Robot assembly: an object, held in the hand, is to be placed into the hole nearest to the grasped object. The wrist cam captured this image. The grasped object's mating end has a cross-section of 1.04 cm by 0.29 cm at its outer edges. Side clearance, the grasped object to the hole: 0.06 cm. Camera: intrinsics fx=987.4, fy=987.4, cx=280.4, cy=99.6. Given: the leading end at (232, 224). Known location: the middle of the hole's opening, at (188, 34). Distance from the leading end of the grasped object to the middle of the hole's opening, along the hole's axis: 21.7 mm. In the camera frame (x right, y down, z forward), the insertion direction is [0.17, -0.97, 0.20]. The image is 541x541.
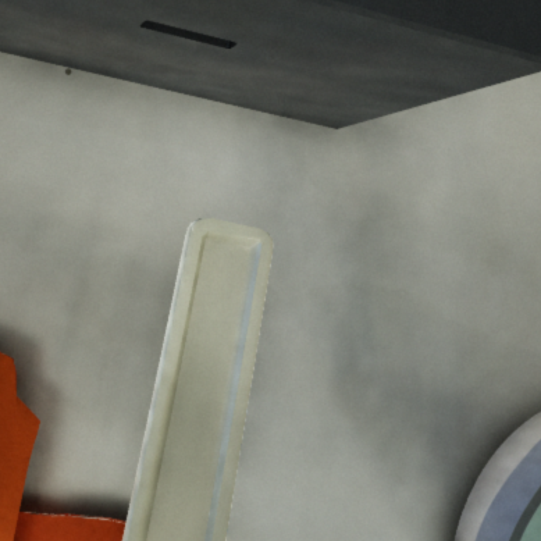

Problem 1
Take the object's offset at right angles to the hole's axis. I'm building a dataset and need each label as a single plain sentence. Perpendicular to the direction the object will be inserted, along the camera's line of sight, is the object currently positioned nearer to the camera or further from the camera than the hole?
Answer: It is positioned nearer to the camera.
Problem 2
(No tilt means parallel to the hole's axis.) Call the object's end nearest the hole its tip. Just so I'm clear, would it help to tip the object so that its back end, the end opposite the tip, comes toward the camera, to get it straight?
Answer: No
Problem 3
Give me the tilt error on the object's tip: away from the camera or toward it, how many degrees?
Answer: Away from the camera, 3°
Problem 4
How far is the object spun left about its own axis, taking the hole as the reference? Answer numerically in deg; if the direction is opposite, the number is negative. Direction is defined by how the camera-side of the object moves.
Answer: 5
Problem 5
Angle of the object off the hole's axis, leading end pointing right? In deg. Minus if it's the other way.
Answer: 1
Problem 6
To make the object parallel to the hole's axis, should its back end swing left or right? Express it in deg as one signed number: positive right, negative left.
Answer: 1
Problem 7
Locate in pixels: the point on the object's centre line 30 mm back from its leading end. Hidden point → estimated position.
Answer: (178, 511)
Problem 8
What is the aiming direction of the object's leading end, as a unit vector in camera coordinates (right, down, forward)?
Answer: [0.17, -0.95, 0.25]
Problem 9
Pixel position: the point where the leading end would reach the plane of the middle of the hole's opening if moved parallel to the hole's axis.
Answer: (265, 37)
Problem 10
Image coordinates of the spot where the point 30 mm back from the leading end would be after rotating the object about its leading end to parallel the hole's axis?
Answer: (182, 508)
